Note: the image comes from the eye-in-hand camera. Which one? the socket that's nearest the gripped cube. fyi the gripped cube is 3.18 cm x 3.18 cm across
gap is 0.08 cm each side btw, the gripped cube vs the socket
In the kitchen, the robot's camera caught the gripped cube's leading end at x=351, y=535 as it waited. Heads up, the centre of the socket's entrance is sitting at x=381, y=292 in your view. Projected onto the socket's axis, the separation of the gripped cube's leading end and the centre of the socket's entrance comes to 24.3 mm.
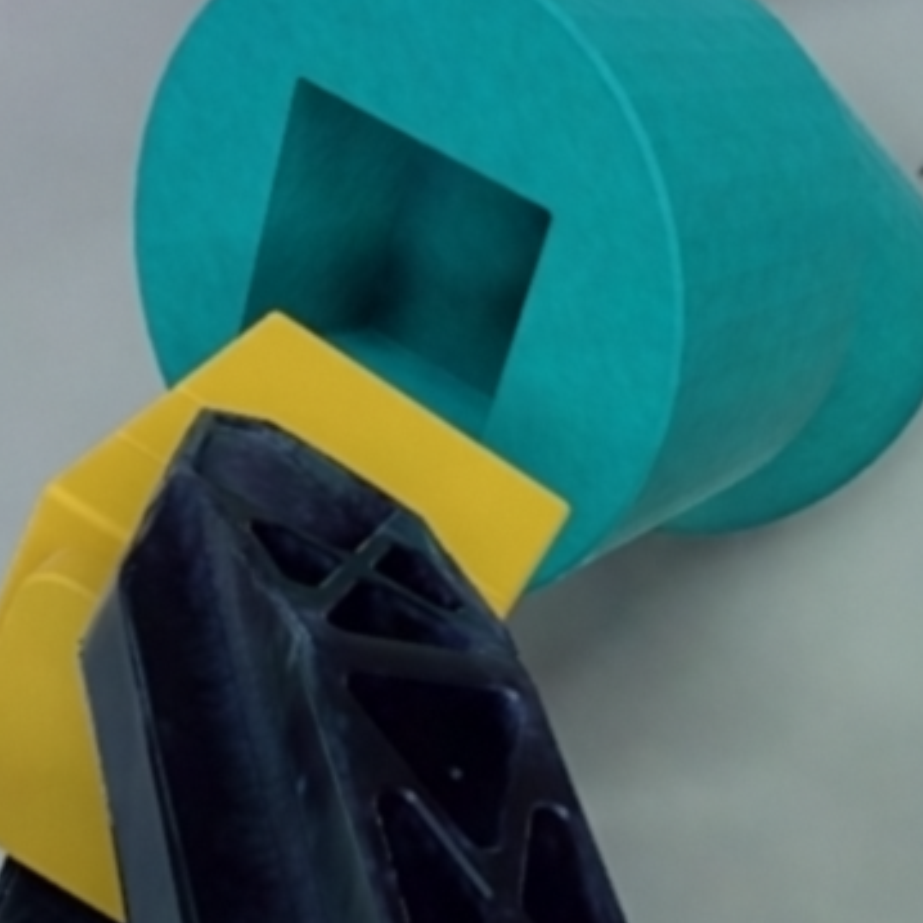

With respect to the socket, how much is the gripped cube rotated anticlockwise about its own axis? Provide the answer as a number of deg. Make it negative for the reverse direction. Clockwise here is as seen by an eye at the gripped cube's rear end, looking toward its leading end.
-13
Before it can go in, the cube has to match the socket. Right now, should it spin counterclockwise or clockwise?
counterclockwise
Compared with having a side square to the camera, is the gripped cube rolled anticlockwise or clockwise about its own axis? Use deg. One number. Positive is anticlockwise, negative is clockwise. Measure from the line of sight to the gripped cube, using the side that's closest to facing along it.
+9
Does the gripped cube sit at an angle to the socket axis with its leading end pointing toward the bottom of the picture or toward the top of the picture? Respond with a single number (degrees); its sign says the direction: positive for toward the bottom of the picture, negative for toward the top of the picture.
-13
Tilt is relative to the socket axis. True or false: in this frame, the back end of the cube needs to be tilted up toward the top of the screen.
True
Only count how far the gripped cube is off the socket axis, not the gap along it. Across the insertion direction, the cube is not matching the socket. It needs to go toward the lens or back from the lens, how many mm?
Back from the lens, 6.3 mm.
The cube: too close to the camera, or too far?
Too close
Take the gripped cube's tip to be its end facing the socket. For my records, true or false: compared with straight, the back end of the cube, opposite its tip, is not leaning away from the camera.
True
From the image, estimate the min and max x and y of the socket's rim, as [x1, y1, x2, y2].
[232, 74, 554, 500]
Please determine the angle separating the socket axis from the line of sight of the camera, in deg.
38°
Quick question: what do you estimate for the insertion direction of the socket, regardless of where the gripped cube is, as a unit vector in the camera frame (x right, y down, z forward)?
[0.47, -0.33, 0.82]
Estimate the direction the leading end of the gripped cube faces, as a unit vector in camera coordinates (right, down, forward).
[0.22, -0.50, 0.84]
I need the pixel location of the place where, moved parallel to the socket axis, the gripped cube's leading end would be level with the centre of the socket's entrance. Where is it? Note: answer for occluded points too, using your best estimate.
x=491, y=477
